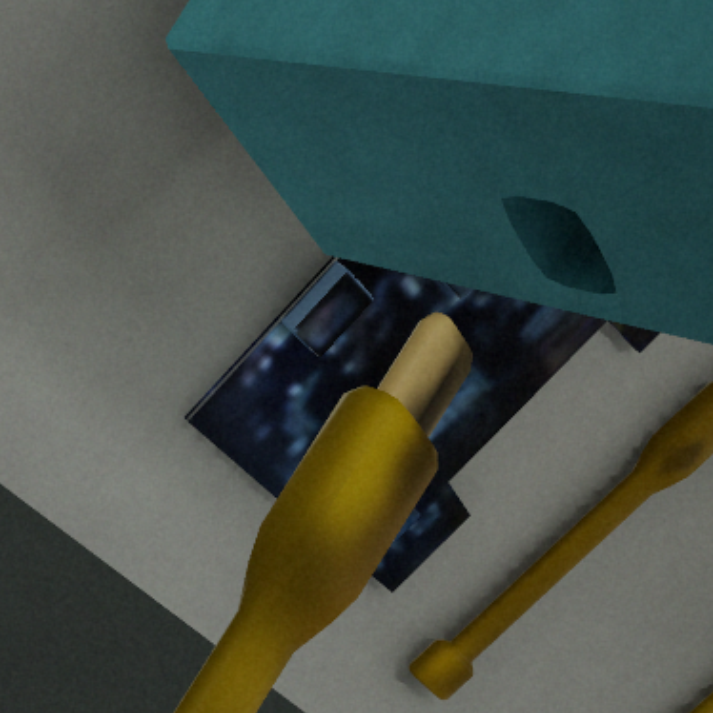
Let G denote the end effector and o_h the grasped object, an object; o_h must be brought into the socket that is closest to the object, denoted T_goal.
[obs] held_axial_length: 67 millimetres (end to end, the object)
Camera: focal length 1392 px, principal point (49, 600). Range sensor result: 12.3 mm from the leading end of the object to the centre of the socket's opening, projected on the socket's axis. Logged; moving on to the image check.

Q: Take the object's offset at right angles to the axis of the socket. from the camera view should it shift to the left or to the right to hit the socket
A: to the right
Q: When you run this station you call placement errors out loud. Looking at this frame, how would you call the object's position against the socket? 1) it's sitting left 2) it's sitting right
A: 1
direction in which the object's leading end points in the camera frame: [0.54, -0.84, 0.06]
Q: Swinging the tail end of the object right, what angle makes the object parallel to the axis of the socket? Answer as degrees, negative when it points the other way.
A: 1
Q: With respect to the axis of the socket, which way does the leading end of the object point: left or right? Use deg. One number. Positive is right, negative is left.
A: 1
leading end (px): (453, 334)
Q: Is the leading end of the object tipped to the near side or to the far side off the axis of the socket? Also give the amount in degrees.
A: 1° to the far side
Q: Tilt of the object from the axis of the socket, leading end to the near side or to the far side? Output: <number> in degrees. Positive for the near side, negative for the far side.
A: -1
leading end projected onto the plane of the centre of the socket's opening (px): (545, 182)
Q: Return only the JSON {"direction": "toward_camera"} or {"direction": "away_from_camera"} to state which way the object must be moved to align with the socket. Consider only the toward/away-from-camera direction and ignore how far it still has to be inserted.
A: {"direction": "away_from_camera"}
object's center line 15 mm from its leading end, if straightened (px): (339, 521)
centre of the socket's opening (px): (559, 246)
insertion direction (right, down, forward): [0.53, -0.85, 0.04]
